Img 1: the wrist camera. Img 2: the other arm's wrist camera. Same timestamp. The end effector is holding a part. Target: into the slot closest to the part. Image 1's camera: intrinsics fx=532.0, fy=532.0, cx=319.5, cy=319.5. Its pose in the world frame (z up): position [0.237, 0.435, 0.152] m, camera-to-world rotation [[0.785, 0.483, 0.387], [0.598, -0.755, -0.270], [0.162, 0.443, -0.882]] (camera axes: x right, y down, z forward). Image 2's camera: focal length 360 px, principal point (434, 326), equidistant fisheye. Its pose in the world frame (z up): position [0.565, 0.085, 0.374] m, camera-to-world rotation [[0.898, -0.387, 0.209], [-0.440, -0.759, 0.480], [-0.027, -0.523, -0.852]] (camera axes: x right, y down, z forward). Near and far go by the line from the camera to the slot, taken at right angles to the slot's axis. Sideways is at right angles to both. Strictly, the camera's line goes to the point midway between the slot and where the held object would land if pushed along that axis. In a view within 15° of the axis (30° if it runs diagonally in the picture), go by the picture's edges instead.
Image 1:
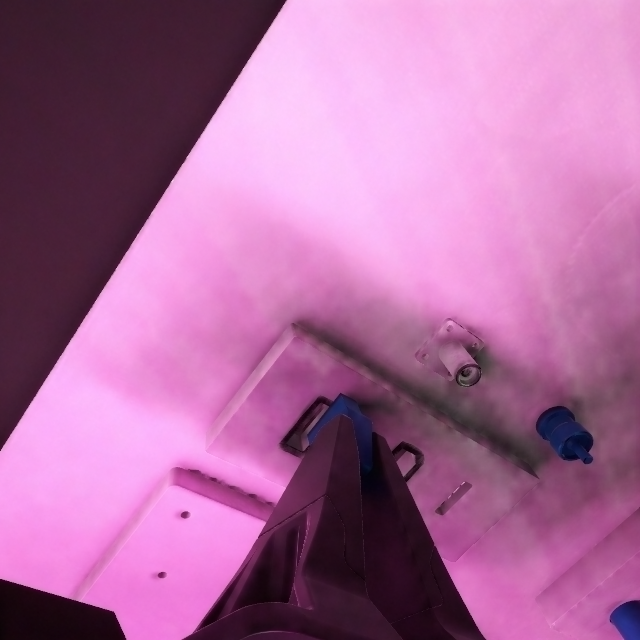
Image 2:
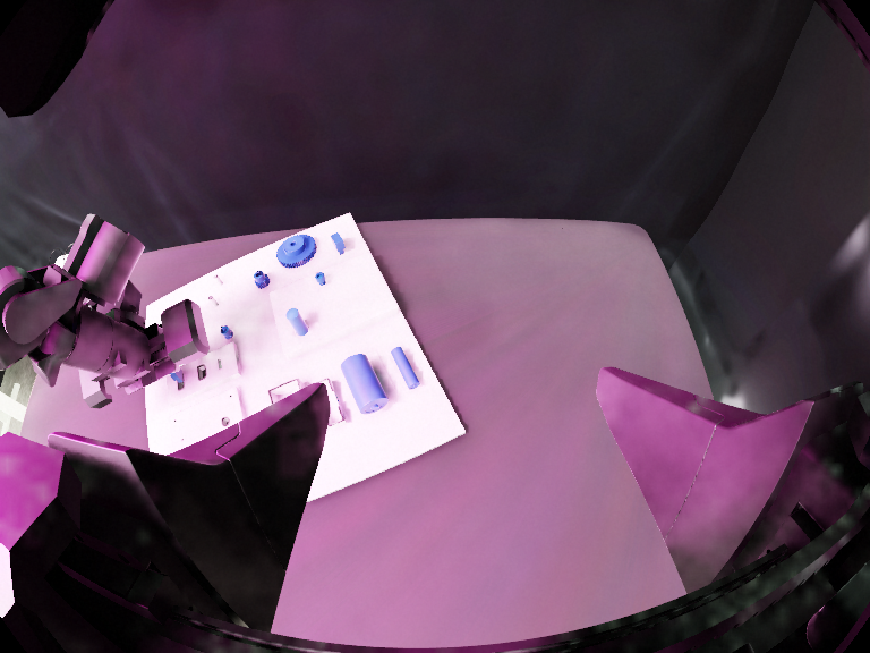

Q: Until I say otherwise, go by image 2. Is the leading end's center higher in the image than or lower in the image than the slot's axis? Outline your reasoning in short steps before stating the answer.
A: Leading end at (181, 376), slot at (180, 382)
Gap along the axis ≈ 1.2 mm
Pushed straight in, it lands at (181, 377)
Its miss has a component of 4.7 px up in the image
Scale that way ≈ 0.73 px/mm
Offset = 4.7 / 0.73 = 6.4 mm
Final answer: Higher

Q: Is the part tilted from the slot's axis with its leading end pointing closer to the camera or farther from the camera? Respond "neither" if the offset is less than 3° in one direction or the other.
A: neither

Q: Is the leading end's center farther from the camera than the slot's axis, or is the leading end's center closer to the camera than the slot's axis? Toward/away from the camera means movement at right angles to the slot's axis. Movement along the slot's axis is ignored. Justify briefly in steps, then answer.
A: Image 2: leading end at (181, 376), slot at (180, 382)
Image 1: leading end at (331, 418), slot at (311, 428)
Let g be the gap along the axis, d the offset away from image 2's camera, and s the offset downward in image 2
s ≈ -6.4 mm
In image 2 it looks 3.4 mm out along the axis: 0.72 g + 0.7 d + 0.01 s = 3.4
In image 1 it looks -1.6 mm out along the axis: 0.63 g - 0.77 d - 0.09 s = -1.6
Solving: g = 1.1 mm, d = 3.8 mm
Final answer: Farther
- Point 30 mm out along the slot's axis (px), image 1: (328, 496)
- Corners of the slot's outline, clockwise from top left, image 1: (320, 401), (339, 411), (303, 453), (284, 444)
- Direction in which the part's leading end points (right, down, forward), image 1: [-0.17, -0.42, 0.89]
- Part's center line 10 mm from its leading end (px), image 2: (176, 373)
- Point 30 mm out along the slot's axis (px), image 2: (167, 372)
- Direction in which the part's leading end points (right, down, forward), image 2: [0.04, 0.54, 0.84]
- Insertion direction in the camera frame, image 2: [0.03, 0.52, 0.85]
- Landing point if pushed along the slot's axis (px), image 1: (330, 415)
